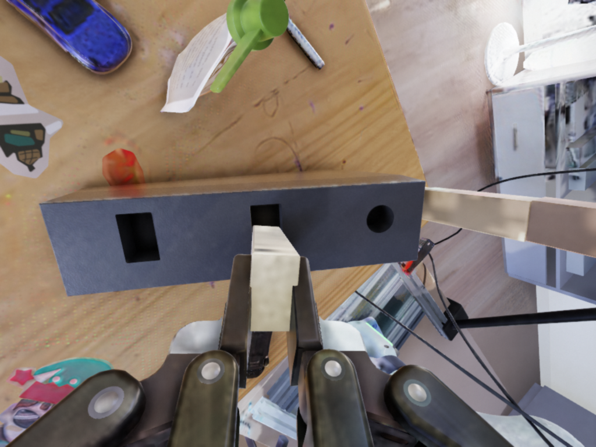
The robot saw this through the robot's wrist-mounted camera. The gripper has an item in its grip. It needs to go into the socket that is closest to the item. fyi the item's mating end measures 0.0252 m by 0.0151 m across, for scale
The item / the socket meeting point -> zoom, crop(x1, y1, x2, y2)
crop(130, 180, 360, 410)
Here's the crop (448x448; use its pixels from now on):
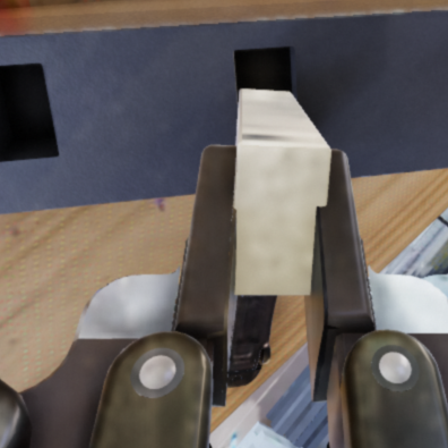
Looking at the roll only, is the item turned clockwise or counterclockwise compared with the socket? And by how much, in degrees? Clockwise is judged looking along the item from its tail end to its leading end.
8° clockwise
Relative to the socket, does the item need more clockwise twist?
No.
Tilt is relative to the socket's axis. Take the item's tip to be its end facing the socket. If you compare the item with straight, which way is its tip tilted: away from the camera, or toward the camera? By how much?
Away from the camera, 10 degrees
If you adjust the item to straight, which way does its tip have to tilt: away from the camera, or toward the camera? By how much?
Toward the camera, 10 degrees
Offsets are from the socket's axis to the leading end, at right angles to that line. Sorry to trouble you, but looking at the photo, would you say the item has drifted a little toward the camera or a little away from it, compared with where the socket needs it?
away
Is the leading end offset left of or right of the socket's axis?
left
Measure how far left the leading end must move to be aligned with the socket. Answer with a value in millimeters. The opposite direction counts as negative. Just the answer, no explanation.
-3.3
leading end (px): [262, 131]
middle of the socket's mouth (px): [267, 94]
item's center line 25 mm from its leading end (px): [266, 152]
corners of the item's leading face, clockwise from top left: [239, 88], [291, 91], [284, 174], [233, 172]
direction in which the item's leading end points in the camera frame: [-0.16, -0.12, 0.98]
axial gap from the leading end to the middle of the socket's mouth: 4.8 mm
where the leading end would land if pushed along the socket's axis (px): [261, 126]
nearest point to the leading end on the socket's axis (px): [268, 99]
